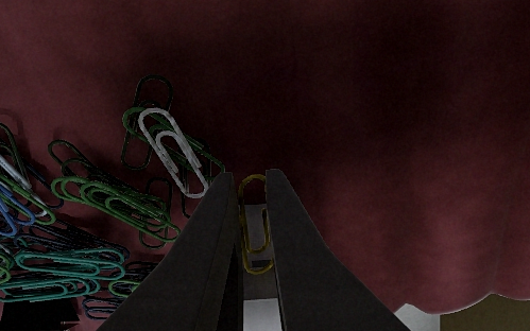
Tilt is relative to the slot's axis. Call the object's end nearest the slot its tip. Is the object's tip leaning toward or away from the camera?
It's leaning toward the camera.
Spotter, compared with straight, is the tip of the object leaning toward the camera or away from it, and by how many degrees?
Toward the camera, 5°
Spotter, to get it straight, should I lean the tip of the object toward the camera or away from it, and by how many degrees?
Away from the camera, 5°
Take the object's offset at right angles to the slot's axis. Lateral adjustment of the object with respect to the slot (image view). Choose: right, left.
Right
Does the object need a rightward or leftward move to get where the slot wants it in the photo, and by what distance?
Rightward, 1.9 mm
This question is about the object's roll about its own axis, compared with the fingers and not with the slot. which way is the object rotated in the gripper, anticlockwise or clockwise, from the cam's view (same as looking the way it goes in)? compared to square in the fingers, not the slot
anticlockwise
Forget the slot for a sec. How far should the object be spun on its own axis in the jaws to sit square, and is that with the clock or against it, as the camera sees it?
22 degrees with the clock
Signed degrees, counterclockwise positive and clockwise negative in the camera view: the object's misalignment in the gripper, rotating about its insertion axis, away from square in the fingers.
22°
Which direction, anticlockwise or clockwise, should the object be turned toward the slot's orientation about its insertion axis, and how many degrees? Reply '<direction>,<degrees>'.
clockwise,21
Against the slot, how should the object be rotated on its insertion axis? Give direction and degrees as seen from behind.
Clockwise 21°
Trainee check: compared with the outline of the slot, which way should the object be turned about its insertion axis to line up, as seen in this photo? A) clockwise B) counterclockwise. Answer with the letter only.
A
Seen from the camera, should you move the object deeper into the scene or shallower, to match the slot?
Deeper
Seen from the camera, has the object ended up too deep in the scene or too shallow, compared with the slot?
Too shallow
